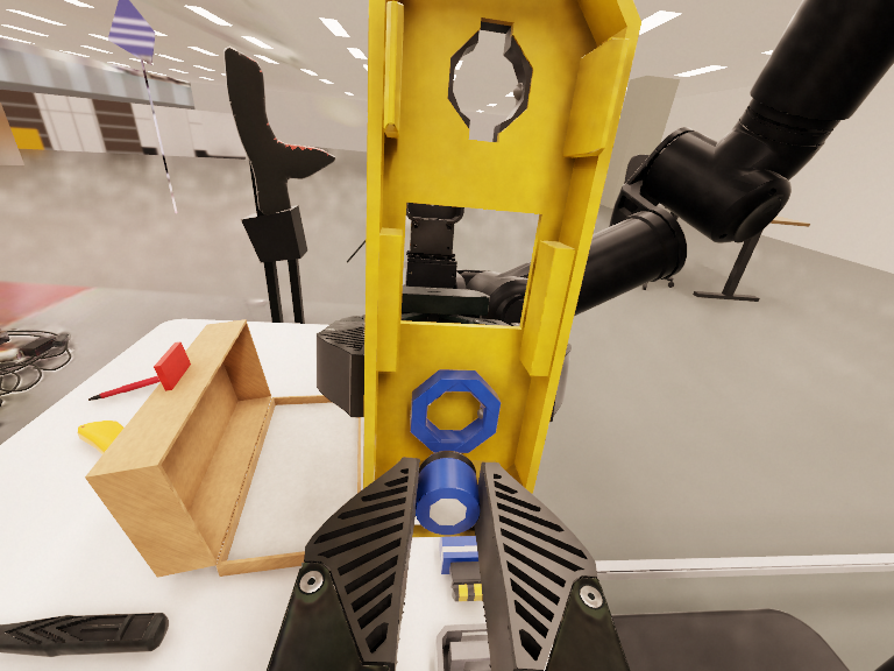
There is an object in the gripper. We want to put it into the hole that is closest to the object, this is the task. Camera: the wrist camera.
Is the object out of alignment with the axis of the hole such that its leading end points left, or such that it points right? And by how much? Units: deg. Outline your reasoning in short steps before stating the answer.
Leading end at (447, 470)
10 mm back along its center line: (447, 490)
If it were straight, that would be at (450, 490)
The difference has a component of 2.7 px left
At about 2.8 px/mm, that's 2.7 / 2.8 = 1.0 mm
Its rear end leans asin(1.0 / 10) = 6° that way, so its leading end points right
Final answer: right, 6 degrees
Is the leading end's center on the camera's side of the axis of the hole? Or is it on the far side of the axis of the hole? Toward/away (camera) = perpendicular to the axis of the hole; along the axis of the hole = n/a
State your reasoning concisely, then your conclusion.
Leading end at (447, 470), hole at (455, 418)
Gap along the axis ≈ 15.7 mm
Pushed straight in, it lands at (442, 443)
Its miss has a component of 22.7 px away from the camera
Scale that way ≈ 1.98 px/mm
Offset = 22.7 / 1.98 = 11.5 mm
Final answer: far side
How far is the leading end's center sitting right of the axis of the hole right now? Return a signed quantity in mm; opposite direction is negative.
-7.1
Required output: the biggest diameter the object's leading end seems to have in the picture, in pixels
55 px
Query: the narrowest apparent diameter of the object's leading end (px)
42 px
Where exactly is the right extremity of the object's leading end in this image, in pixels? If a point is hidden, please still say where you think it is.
(474, 466)
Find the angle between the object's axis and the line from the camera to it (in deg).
43 degrees
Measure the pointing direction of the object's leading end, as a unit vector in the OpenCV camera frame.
[-0.02, -0.39, 0.92]
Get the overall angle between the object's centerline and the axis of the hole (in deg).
6 degrees
